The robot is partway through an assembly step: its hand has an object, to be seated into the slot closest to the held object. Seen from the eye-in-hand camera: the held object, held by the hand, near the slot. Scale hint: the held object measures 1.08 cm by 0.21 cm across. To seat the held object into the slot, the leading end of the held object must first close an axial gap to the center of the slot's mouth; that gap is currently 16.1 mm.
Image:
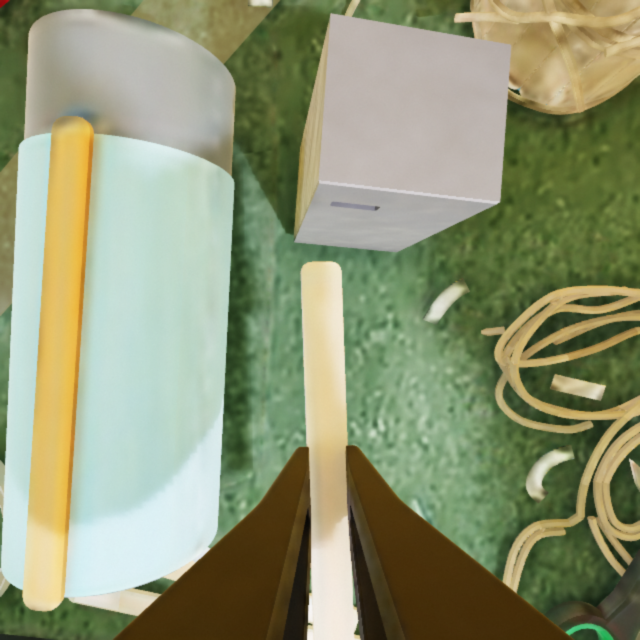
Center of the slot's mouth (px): x=354, y=206
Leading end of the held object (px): x=320, y=262
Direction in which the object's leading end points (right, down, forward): [-0.03, -1.00, 0.00]
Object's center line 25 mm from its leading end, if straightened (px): x=313, y=355
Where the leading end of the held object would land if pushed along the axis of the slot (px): x=325, y=201
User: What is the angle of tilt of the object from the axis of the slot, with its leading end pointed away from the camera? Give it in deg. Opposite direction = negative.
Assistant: 0
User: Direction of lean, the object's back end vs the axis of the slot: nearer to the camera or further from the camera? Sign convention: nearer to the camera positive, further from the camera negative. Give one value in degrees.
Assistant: 0
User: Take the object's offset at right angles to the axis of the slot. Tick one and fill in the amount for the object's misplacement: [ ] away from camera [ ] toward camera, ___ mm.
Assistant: Toward camera, 2.6 mm
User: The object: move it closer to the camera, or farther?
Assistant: Farther
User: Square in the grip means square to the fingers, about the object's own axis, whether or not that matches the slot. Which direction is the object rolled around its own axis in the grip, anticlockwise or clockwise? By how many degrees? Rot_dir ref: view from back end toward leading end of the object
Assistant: 8° clockwise
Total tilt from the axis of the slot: 6°
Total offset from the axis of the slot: 8.5 mm
